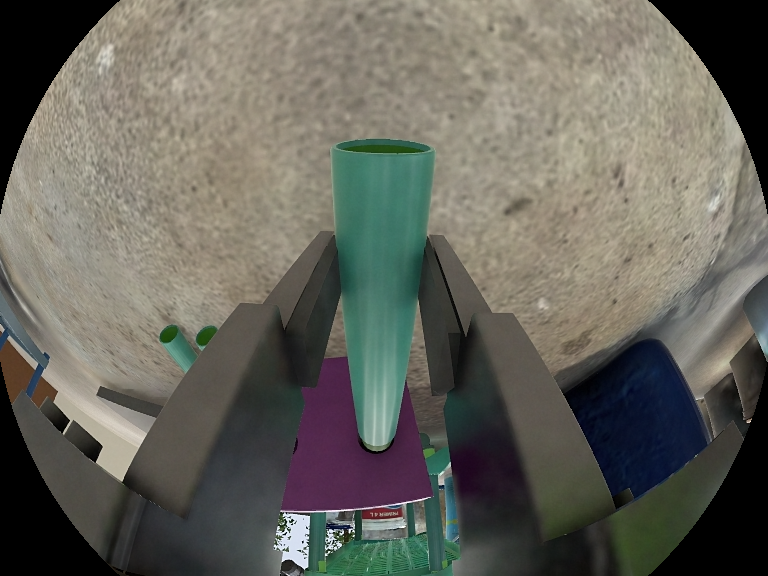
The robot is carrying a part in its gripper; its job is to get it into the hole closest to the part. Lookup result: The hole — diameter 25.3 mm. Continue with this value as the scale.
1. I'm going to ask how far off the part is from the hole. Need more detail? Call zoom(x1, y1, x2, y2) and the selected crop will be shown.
zoom(340, 380, 440, 480)
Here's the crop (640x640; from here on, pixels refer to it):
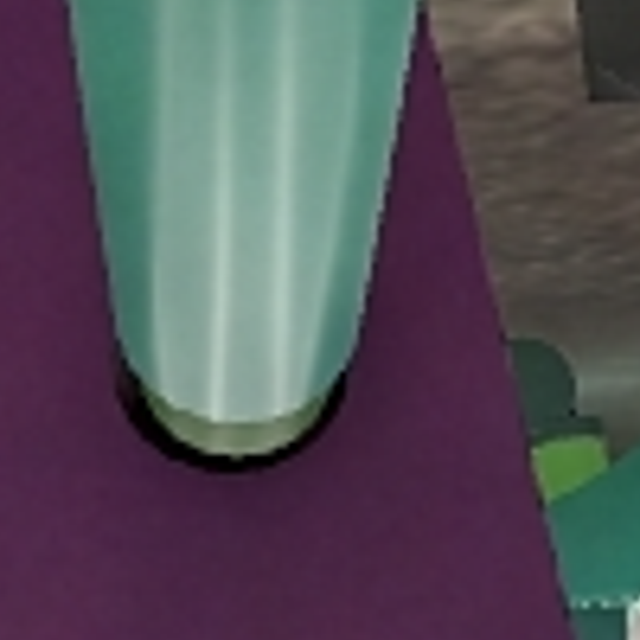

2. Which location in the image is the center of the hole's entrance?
(230, 362)

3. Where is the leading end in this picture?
(236, 371)

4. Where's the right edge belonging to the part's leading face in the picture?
(332, 371)

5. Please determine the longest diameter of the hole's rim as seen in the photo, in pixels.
239

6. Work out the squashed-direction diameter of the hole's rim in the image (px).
217

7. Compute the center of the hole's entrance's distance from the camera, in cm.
19.3 cm

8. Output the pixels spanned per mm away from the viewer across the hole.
8.6

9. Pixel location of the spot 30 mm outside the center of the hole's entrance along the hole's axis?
(230, 273)

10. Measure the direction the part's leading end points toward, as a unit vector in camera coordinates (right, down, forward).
[-0.03, 0.78, 0.63]

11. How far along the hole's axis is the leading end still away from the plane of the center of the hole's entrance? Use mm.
Hard to tell at this size: roughly 0 to 13 mm. A closer look would help.

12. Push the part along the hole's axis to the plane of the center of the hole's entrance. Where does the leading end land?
(236, 377)

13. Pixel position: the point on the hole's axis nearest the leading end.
(230, 356)

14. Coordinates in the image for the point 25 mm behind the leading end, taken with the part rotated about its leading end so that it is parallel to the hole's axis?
(237, 298)

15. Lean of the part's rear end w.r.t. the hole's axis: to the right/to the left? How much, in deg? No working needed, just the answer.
0.0°

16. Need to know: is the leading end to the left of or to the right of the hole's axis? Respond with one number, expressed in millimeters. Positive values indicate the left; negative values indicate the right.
-0.7

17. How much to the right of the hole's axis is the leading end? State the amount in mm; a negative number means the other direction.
+0.7

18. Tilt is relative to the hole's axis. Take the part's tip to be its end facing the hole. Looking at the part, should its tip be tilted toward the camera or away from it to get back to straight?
away

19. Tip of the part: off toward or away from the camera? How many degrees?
Toward, 2.7°

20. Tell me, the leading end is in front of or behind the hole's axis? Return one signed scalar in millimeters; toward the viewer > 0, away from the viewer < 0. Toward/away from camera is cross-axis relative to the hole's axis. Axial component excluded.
+1.7

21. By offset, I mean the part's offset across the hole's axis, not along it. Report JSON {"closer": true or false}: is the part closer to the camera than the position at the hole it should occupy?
{"closer": true}
